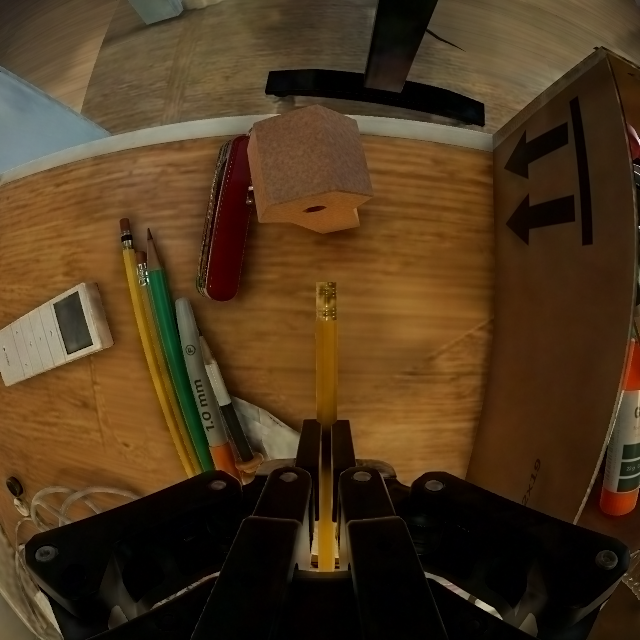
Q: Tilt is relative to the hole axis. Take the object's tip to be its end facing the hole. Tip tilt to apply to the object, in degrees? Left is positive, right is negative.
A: +10.1°
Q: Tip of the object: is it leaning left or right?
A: Right.
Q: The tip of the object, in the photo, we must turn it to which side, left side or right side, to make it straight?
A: left
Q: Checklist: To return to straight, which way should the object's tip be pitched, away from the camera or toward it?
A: The tip should be pitched 2.2° toward the camera.
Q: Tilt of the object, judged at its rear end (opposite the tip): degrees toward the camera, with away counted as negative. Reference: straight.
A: 2.2°
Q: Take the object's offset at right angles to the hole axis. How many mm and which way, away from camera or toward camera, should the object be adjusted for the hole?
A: 4.4 mm toward the camera.
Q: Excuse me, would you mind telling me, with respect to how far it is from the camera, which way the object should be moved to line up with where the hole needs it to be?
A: Nearer the camera
